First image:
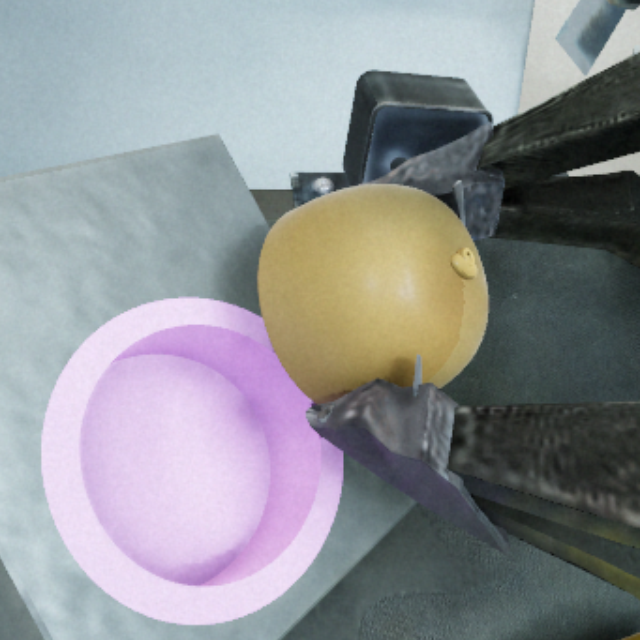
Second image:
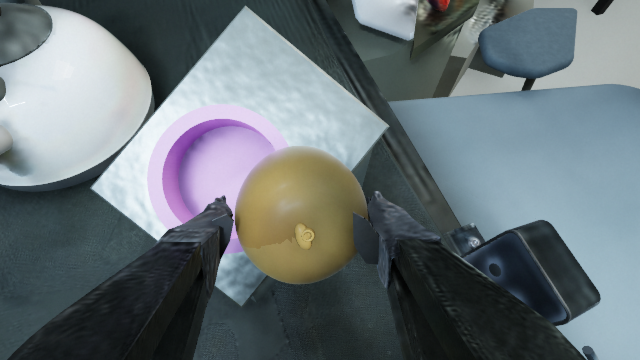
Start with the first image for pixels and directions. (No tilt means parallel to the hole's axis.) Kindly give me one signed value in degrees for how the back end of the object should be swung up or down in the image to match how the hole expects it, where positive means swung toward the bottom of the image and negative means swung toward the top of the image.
-8°
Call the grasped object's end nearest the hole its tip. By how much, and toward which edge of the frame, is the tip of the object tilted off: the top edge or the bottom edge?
8° toward the top edge
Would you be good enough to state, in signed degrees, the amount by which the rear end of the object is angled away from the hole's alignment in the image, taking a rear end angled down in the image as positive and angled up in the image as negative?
+8°
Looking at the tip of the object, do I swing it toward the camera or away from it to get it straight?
Away
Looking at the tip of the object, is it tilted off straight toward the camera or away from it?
Toward
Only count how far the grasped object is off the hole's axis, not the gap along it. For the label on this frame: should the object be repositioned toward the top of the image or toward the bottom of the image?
Bottom
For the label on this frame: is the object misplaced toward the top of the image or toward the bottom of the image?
Top
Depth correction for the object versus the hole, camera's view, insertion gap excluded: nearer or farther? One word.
nearer
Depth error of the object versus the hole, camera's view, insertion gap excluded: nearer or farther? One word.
farther
